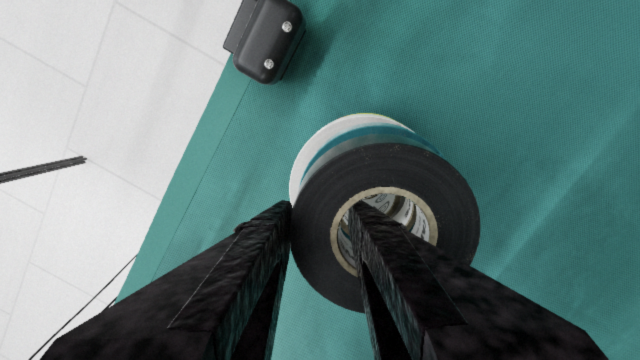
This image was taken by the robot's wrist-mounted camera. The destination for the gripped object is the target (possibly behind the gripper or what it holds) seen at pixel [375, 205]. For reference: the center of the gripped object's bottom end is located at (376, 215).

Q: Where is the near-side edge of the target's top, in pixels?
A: (359, 126)
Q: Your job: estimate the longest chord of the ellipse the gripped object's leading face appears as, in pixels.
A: 166
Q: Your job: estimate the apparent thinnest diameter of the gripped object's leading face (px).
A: 151
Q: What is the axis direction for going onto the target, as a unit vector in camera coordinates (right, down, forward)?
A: [0.10, -0.24, 0.96]
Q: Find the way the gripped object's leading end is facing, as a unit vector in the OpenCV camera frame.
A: [0.05, -0.30, 0.95]
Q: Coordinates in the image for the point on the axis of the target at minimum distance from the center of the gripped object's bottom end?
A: (378, 215)
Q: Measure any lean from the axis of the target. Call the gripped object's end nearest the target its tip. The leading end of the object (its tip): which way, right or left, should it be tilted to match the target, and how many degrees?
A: Right, 2°
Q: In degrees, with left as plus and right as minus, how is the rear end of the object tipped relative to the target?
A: -2°
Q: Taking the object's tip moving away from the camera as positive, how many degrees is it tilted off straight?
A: -4°
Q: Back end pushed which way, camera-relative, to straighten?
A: Toward the camera.
